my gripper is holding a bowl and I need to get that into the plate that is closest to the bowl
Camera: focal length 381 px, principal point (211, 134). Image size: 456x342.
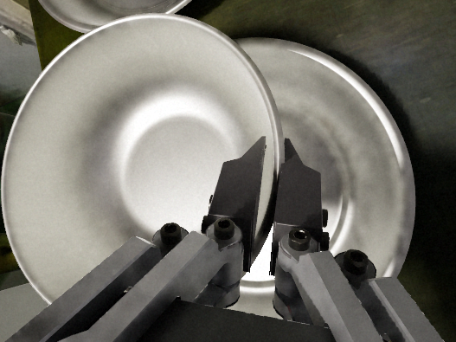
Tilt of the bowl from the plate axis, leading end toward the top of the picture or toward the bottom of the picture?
Down
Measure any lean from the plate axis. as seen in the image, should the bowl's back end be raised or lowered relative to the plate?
it should be lowered.
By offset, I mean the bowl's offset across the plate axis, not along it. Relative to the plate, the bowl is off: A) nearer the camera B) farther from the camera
B
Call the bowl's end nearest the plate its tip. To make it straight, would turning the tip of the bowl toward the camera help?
No
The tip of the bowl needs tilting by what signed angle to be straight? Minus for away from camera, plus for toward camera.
-2°
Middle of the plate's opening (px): (238, 188)
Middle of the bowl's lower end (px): (177, 174)
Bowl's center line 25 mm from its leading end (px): (154, 168)
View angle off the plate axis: 14°
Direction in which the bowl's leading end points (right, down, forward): [0.34, 0.20, 0.92]
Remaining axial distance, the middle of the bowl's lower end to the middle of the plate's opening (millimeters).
Can't tell exactly from nearly end-on: probably 6 to 27 mm. A side view would help.
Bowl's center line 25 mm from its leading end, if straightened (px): (155, 171)
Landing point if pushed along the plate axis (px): (188, 175)
